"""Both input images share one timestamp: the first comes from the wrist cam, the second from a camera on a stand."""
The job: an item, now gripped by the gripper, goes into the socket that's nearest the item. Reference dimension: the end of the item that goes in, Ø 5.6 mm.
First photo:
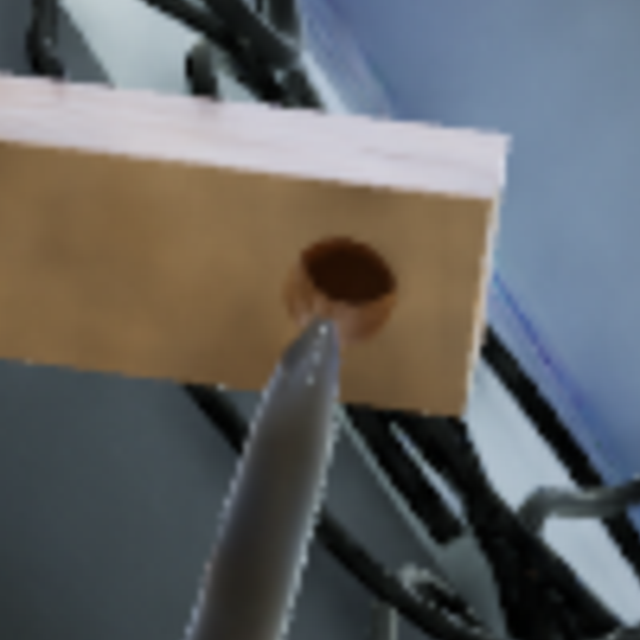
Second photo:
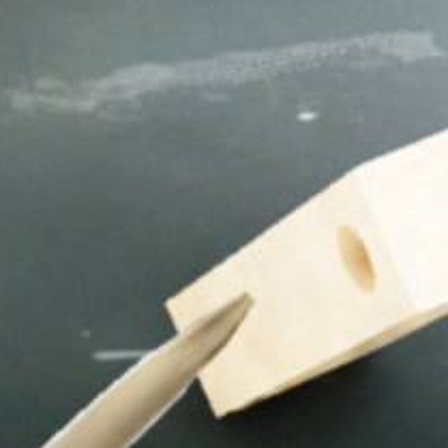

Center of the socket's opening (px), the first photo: (339, 293)
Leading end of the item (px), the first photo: (323, 323)
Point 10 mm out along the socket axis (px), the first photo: (327, 325)
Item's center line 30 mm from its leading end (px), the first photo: (254, 565)
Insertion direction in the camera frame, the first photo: [0.17, -0.34, 0.92]
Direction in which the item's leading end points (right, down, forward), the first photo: [0.21, -0.62, 0.76]
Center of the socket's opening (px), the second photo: (356, 259)
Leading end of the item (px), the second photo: (250, 296)
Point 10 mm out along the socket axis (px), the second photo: (276, 293)
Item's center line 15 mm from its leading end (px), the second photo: (150, 387)
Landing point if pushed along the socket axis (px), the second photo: (352, 253)
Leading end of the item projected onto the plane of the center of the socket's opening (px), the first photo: (339, 283)
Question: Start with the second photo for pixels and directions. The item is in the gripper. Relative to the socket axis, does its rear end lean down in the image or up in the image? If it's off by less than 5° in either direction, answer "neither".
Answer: Down
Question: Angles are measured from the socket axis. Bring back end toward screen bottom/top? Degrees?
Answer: Toward screen top, 19°
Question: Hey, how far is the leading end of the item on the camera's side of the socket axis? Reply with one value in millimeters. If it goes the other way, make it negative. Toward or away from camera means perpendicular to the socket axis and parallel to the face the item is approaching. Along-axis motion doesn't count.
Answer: 0
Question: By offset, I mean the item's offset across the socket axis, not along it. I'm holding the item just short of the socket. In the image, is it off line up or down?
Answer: up
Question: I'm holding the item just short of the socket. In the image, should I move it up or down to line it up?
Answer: down
